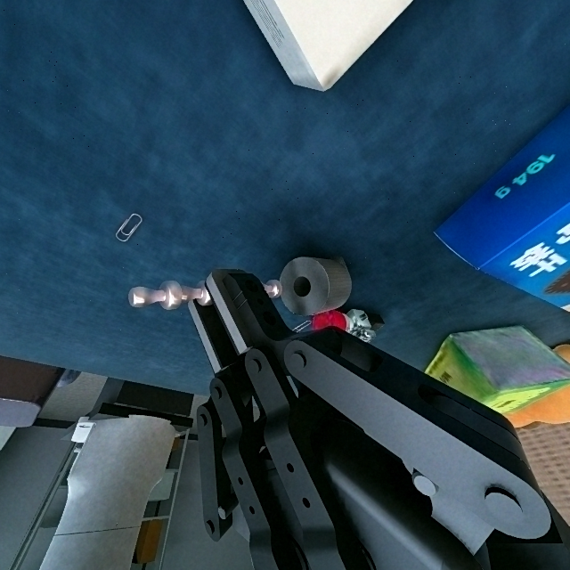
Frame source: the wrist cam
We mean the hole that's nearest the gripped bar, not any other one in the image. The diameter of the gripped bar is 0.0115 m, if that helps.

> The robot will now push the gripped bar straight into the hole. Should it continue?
No. Move the gripped bar 3.9 mm closer to the camera. Then slide it straight in.
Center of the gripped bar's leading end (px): [275, 288]
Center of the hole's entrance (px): [301, 286]
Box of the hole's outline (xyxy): [293, 276, 310, 296]
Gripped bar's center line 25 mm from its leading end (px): [246, 290]
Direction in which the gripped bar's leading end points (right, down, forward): [0.61, -0.03, 0.79]
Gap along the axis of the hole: 24.2 mm
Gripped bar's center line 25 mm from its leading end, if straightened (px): [245, 290]
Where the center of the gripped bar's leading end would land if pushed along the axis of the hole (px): [297, 286]
